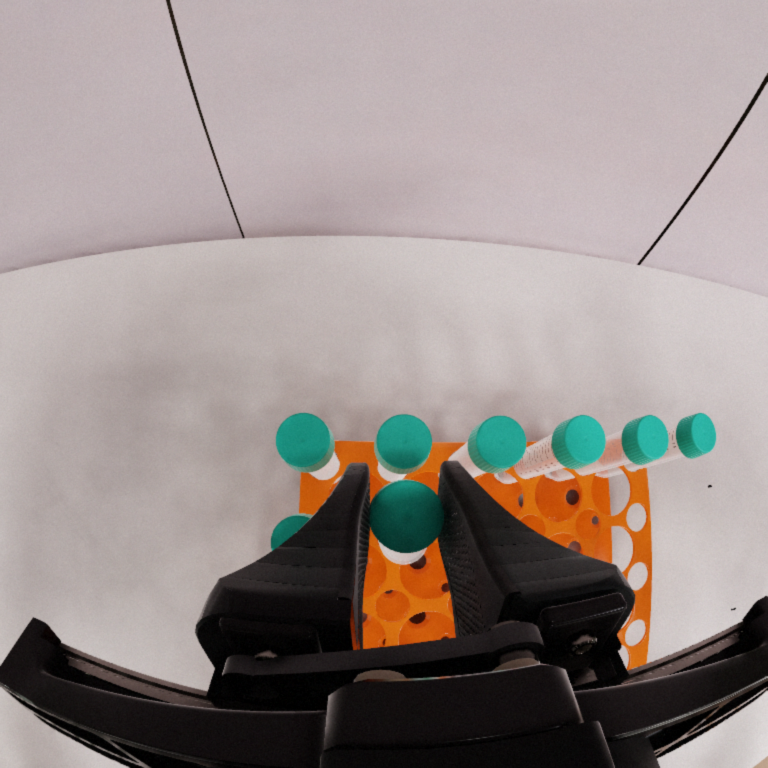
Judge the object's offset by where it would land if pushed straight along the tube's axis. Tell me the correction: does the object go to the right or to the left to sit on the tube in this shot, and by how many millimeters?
To the right, 1 millimeter

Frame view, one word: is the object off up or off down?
up
